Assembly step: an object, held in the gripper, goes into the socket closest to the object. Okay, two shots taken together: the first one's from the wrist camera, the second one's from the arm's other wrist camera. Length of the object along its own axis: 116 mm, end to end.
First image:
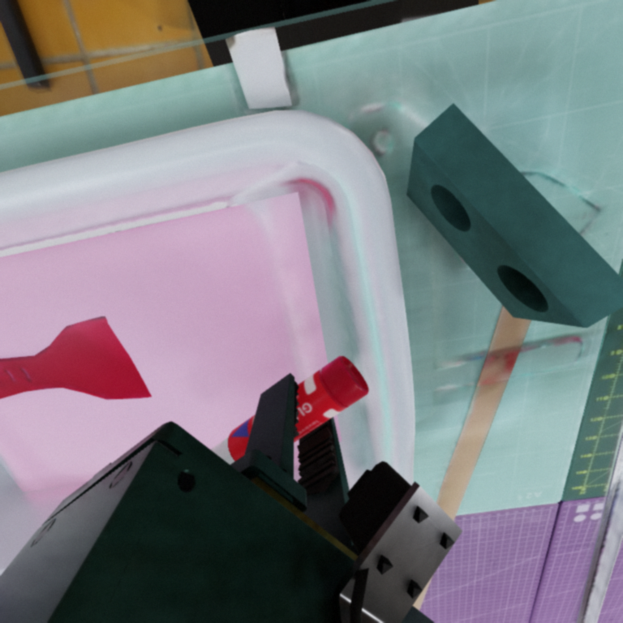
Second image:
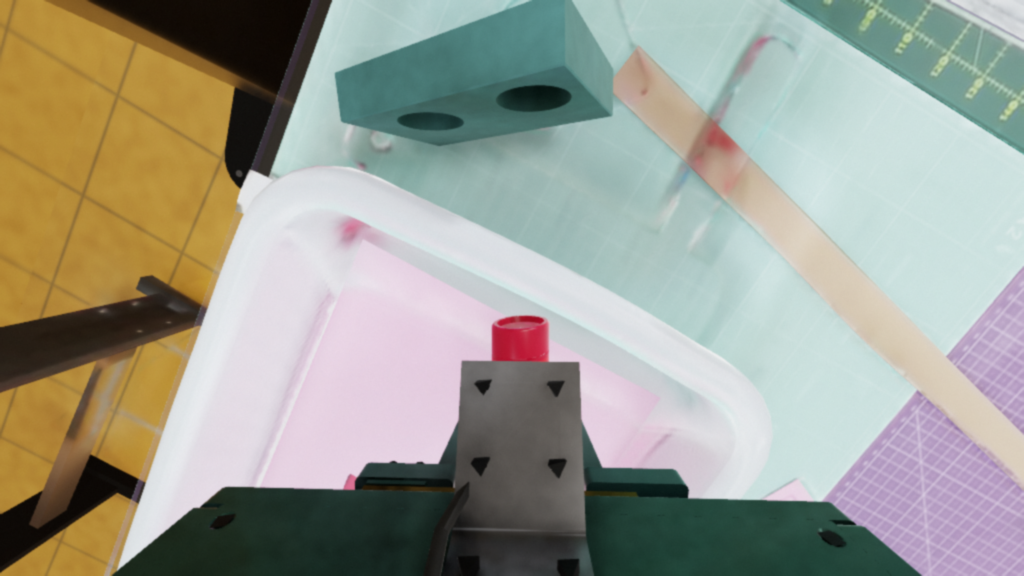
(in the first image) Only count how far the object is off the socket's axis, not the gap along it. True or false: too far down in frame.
False
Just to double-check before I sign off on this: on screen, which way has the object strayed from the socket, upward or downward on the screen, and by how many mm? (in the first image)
Upward, 11.8 mm
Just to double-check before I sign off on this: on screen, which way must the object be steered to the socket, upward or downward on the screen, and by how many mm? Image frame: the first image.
Downward, 11.8 mm
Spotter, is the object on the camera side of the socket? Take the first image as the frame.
No
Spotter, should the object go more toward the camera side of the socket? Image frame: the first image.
Yes
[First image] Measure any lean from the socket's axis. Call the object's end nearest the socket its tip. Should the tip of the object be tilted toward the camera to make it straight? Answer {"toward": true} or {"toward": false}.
{"toward": true}
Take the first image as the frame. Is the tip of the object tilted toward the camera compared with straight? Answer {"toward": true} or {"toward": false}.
{"toward": false}
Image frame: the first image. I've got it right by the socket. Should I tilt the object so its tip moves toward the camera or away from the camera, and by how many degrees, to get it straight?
Tip toward the camera, 3°
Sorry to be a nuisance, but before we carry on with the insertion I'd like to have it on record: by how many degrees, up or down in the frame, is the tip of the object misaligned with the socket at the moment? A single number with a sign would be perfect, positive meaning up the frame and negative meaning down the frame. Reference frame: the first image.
+2°
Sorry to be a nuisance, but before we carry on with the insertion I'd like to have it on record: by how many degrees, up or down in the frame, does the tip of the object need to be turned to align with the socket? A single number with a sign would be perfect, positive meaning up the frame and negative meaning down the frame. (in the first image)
-2°
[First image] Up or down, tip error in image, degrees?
Up 2°
